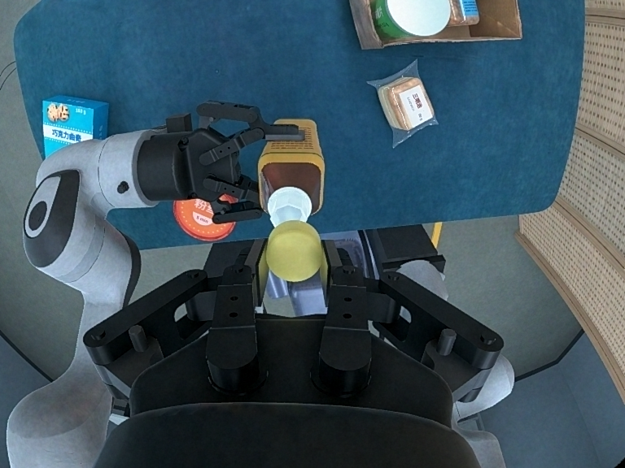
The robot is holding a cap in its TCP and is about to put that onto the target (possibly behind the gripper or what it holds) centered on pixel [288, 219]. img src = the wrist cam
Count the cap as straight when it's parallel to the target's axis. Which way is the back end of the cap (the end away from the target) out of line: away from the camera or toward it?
Toward it

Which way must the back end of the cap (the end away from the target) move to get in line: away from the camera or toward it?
Away from the camera

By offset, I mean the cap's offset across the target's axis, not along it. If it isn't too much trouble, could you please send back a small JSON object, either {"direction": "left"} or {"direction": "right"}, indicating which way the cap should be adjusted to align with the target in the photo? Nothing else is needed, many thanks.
{"direction": "left"}

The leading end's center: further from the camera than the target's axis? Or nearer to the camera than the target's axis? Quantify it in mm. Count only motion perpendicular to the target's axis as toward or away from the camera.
5 mm nearer

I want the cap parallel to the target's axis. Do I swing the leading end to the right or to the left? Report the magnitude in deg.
0°
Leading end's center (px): [294, 245]
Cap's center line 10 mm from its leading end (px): [294, 252]
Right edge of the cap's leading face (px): [320, 246]
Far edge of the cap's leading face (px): [293, 268]
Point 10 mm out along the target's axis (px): [288, 227]
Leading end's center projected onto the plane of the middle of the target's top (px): [295, 213]
